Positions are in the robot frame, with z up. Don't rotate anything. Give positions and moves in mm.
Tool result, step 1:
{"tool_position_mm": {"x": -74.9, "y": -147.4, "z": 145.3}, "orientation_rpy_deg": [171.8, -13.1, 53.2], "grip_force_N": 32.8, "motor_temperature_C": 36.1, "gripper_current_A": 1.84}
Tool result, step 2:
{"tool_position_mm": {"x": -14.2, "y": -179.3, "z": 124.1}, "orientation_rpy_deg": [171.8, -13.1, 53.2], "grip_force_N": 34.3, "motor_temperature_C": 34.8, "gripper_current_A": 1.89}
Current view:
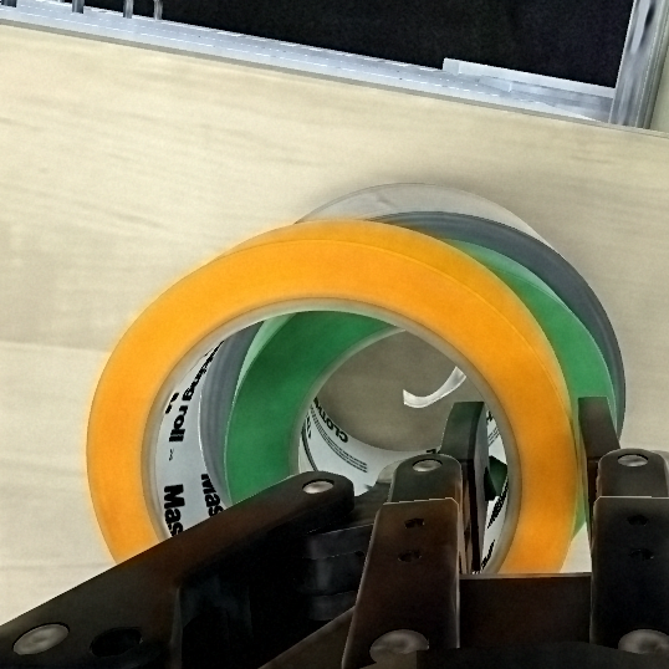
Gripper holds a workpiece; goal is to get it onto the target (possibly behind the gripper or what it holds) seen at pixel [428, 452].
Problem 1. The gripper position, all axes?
{"x": -14.2, "y": -179.3, "z": 124.1}

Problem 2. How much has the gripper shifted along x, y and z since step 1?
{"x": 60.7, "y": -31.9, "z": -21.2}

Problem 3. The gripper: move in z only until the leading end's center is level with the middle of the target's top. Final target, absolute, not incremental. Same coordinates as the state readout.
{"x": -14.2, "y": -179.3, "z": 90.3}

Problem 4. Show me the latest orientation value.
[171.8, -13.1, 53.2]
